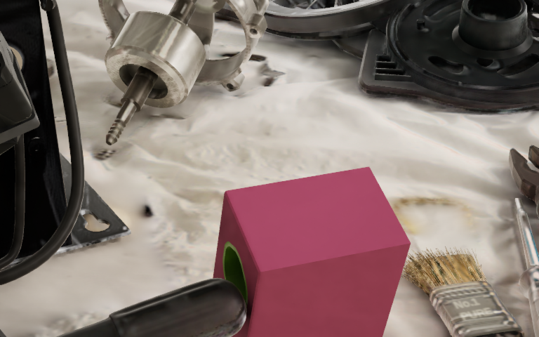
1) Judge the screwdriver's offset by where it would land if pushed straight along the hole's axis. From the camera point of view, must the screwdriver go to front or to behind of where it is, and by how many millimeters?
To behind, 8.4 mm
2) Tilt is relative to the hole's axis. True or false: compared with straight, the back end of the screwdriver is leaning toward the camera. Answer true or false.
false
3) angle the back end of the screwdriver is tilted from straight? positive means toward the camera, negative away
-4°
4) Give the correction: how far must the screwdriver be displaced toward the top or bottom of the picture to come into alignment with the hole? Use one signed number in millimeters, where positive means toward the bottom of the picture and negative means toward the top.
-7.1 mm
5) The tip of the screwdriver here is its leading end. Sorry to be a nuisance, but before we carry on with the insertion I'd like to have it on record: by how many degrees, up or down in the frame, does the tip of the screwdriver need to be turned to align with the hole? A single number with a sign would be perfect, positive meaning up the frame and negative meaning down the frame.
-9°
